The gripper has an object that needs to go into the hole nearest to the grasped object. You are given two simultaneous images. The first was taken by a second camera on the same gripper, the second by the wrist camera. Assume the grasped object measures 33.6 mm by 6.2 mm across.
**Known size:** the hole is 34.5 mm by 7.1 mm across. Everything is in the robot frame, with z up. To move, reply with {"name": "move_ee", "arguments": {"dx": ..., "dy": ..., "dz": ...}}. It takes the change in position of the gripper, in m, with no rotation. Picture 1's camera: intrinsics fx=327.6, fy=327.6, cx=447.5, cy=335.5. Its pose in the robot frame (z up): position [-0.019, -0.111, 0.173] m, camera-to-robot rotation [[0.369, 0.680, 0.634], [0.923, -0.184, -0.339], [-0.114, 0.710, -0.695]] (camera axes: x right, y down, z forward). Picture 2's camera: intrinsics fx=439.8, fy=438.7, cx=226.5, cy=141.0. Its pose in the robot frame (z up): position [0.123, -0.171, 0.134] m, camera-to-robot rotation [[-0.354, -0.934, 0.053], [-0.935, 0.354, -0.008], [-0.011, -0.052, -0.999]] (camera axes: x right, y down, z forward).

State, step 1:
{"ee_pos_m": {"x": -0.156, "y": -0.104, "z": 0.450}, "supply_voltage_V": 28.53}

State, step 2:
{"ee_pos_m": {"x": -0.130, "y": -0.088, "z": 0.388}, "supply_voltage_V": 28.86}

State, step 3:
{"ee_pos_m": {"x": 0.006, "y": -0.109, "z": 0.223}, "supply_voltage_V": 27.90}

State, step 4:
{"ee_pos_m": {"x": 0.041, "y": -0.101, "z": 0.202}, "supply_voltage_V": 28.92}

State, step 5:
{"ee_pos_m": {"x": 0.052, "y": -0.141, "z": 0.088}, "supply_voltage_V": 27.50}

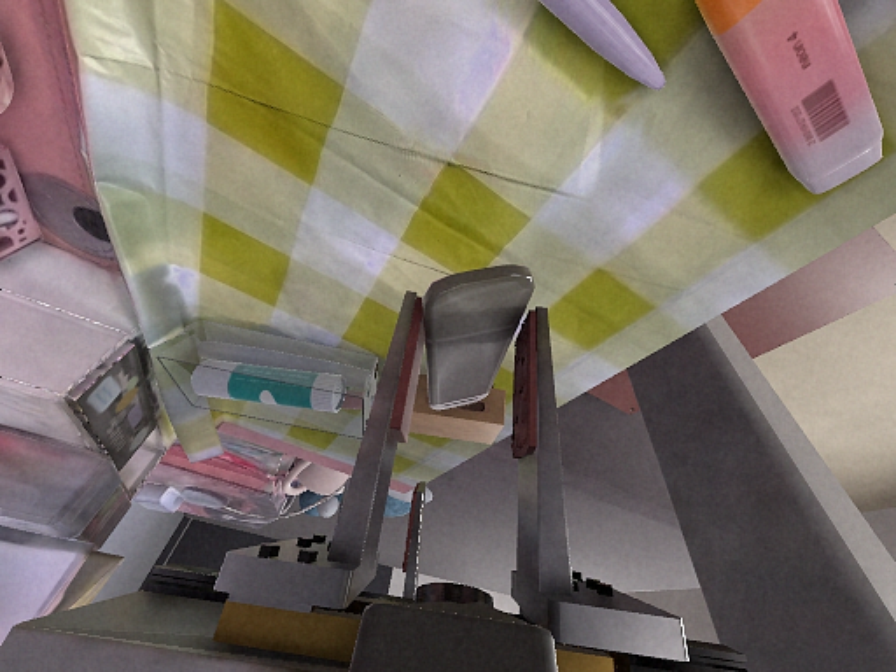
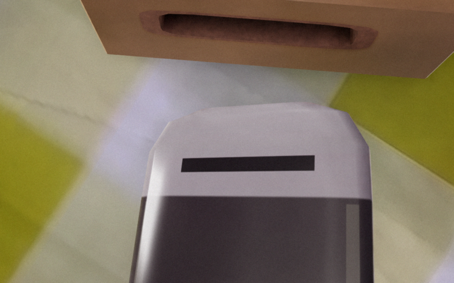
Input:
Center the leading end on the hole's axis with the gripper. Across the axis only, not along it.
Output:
{"name": "move_ee", "arguments": {"dx": -0.001, "dy": 0.001, "dz": -0.005}}
